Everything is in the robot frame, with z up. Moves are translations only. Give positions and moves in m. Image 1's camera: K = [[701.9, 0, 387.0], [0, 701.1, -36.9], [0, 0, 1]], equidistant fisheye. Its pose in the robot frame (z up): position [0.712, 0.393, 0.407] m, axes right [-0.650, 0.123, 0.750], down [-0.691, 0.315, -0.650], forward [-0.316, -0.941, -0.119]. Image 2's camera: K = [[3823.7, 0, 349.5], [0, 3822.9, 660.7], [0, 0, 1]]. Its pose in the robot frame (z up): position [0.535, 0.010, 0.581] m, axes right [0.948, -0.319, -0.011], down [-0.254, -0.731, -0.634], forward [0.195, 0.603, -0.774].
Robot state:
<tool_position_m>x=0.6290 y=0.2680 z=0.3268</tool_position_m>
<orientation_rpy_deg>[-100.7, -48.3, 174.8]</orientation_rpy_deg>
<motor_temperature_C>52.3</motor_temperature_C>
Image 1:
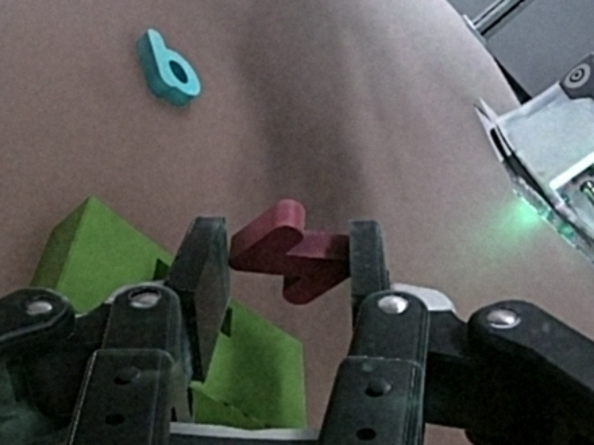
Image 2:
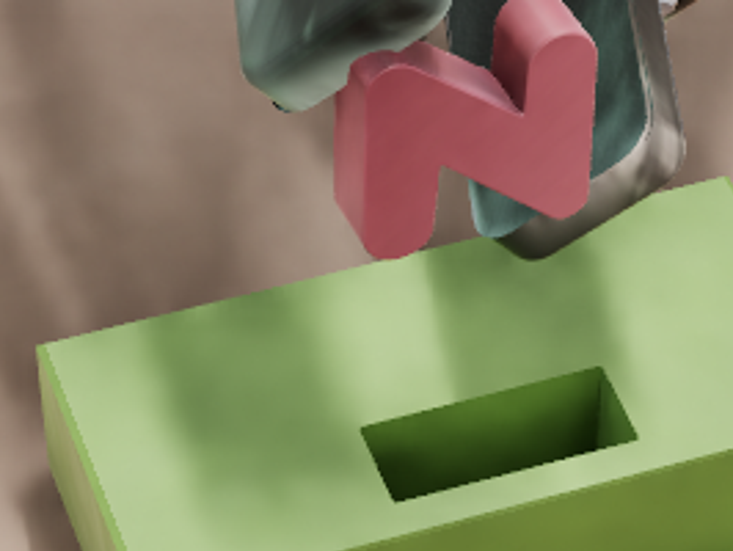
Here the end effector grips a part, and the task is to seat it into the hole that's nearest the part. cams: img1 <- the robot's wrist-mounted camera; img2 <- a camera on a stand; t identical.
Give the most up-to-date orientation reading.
[-100.7, -48.3, 174.8]
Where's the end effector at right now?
x=0.6290 y=0.2680 z=0.3268
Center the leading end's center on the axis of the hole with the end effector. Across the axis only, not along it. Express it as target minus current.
x=0.0021 y=-0.0067 z=0.0000
